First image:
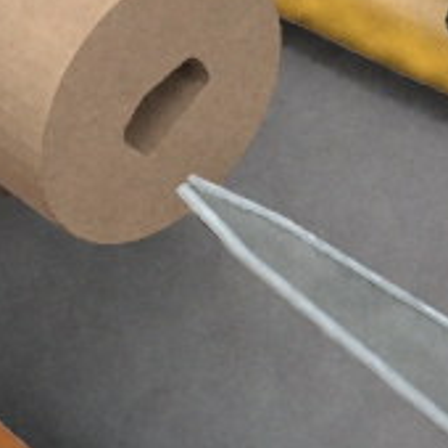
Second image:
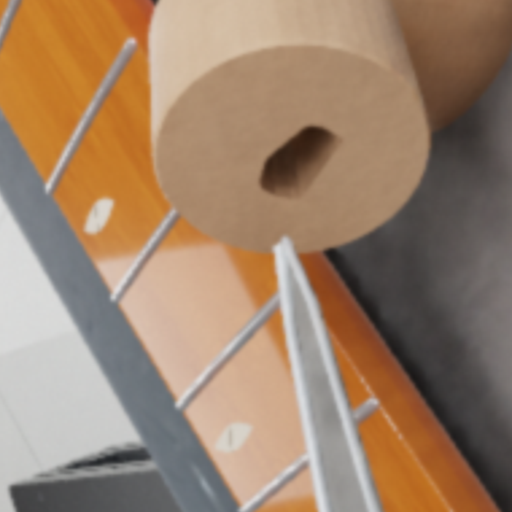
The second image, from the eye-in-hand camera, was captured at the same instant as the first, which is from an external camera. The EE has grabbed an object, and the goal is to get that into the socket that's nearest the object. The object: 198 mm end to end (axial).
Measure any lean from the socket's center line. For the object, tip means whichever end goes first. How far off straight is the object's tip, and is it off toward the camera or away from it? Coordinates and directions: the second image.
3°, toward the camera
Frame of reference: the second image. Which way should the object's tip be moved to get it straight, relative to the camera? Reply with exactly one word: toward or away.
away
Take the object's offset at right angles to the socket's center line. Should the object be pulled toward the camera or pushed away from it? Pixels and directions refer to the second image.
pulled
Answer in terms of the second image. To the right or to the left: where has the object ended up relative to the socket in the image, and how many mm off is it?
To the left, 3.1 mm
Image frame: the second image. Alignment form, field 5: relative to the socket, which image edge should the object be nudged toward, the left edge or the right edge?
Right edge
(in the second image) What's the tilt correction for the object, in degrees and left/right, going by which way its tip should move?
4° right
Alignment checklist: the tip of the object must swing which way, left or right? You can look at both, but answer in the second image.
right
